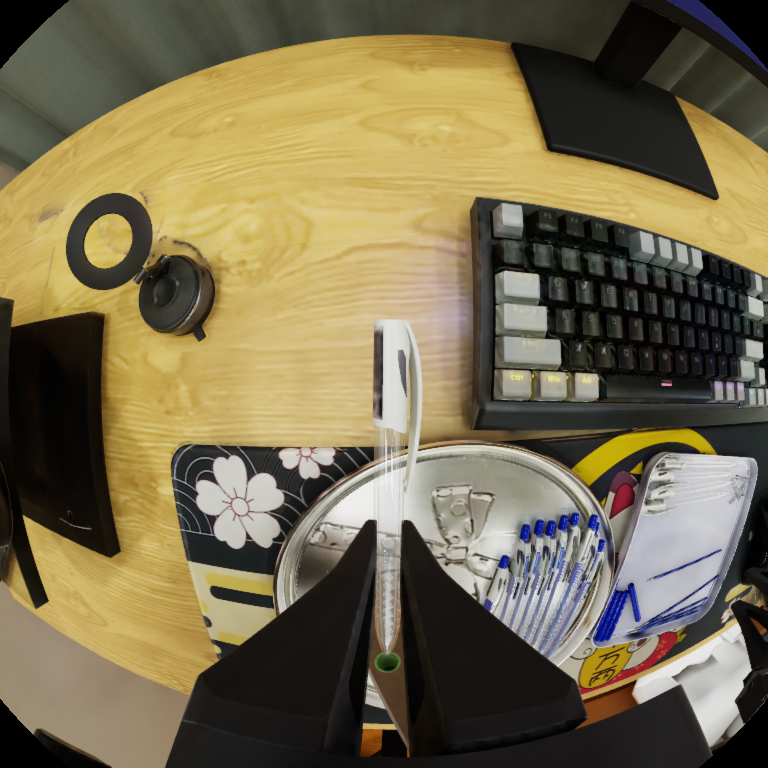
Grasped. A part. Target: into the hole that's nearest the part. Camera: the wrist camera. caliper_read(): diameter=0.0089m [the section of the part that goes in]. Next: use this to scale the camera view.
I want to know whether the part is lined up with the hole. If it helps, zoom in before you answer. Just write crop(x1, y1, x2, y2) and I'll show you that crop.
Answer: crop(330, 600, 440, 710)
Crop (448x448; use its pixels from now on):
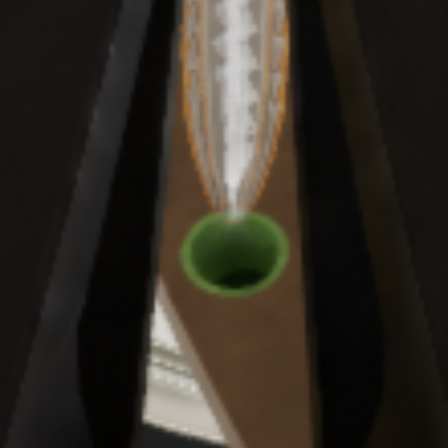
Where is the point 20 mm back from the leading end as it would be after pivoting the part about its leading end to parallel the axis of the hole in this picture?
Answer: [214, 122]
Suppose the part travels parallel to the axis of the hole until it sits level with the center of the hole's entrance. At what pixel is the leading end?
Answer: [248, 286]
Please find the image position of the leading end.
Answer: [232, 211]
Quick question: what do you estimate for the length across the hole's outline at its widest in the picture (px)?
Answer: 90
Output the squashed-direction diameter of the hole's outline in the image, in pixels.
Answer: 73
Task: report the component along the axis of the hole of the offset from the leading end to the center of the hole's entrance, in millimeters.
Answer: 21.5
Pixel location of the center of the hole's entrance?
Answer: [234, 252]
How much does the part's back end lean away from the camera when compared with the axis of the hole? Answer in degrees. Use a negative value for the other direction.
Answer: 8
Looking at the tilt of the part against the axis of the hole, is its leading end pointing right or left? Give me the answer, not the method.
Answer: Left
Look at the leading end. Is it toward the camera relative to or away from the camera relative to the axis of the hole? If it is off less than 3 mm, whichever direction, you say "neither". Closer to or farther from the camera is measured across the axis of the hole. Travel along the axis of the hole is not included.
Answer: Toward
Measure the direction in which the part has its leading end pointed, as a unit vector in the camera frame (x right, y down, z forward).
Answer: [0.00, 0.98, 0.18]
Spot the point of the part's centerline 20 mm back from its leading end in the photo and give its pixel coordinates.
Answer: [234, 97]
